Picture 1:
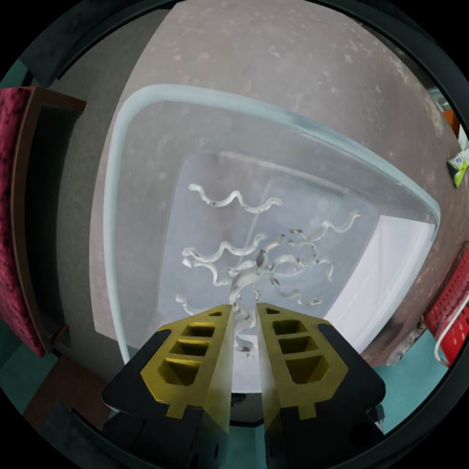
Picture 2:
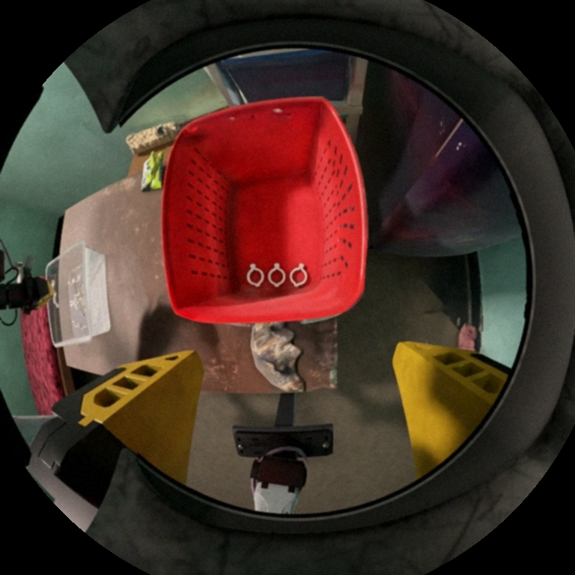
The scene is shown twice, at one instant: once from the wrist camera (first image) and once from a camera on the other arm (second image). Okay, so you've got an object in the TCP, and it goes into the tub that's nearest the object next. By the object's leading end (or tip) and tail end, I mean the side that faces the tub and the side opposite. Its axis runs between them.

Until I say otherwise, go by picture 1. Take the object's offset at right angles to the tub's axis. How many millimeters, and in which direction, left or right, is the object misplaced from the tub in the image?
23 mm, left

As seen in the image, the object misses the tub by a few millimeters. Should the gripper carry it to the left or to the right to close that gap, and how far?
To the right, 23 mm

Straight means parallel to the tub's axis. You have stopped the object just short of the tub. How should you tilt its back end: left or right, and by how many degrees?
Right, 4°

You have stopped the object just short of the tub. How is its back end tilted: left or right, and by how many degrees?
Left, 4°

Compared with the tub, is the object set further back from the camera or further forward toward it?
Further forward
